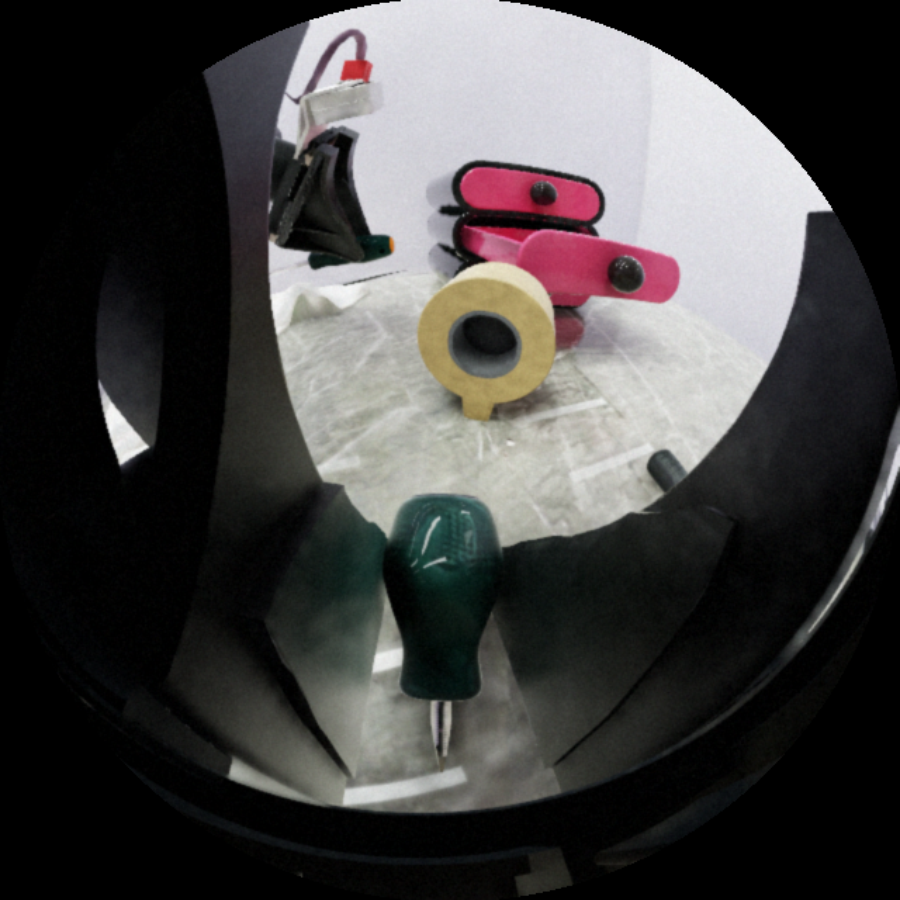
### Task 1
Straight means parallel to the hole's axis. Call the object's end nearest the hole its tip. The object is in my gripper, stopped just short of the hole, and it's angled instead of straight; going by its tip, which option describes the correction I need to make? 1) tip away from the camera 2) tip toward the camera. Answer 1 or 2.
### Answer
1
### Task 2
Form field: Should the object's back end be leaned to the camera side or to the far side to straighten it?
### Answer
The back end should be leaned 25° to the camera side.
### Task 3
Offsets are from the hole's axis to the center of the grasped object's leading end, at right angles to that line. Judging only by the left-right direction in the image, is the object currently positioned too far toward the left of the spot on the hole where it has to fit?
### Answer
No
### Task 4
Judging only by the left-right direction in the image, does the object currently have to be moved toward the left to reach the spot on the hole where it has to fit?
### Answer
Yes
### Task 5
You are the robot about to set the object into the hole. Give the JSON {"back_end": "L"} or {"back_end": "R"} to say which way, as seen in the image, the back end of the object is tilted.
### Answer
{"back_end": "R"}
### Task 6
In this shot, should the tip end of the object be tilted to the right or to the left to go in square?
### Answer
It should be tilted to the right.
